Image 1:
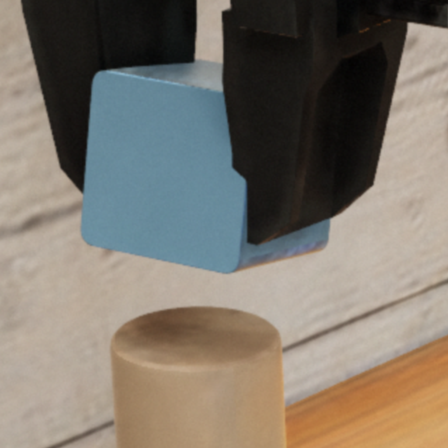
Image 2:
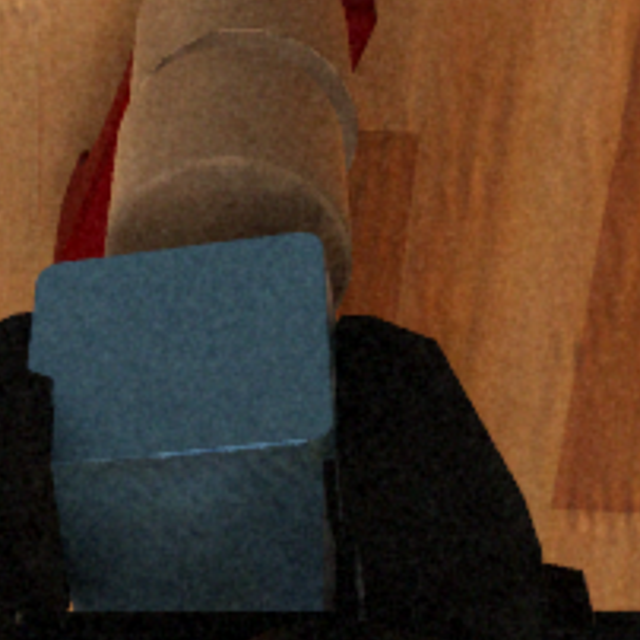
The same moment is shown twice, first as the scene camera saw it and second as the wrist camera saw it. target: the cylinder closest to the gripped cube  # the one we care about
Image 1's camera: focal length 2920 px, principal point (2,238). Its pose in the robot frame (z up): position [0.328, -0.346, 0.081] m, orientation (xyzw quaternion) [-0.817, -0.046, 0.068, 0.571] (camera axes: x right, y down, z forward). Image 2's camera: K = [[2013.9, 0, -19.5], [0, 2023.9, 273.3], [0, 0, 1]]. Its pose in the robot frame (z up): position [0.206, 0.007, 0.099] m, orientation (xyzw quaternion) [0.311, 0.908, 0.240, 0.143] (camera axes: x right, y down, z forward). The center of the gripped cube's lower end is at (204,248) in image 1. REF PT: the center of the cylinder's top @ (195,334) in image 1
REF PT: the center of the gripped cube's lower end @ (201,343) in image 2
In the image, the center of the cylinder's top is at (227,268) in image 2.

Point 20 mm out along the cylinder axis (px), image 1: (190,221)
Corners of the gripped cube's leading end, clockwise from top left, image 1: (79,243), (174,223), (326,254), (236,276)
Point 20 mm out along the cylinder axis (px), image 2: (226,366)
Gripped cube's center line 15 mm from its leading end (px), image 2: (200,446)
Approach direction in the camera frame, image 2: [0.11, -0.53, 0.84]
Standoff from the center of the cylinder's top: 16 mm
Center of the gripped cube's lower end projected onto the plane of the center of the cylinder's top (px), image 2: (203,267)
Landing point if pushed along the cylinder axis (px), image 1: (207,337)
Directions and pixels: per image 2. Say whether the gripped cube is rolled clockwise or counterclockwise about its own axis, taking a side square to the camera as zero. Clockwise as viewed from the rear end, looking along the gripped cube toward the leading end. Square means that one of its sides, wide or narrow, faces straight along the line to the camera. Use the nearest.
Counterclockwise
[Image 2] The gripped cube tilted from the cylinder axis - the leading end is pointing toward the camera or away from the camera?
Toward
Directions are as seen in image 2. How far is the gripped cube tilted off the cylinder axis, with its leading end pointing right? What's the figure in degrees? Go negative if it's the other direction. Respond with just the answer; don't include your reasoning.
-1
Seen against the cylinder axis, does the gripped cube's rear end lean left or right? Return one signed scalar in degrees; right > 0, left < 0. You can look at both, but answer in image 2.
1
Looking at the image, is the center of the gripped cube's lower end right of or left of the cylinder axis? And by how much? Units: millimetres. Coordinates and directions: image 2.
3 mm left
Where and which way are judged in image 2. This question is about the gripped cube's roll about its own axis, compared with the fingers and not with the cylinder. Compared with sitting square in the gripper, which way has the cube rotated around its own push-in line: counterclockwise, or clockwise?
It has rotated counterclockwise, by 8 degrees.
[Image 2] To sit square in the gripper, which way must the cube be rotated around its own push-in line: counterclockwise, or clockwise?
It must be rotated clockwise, by 8 degrees.
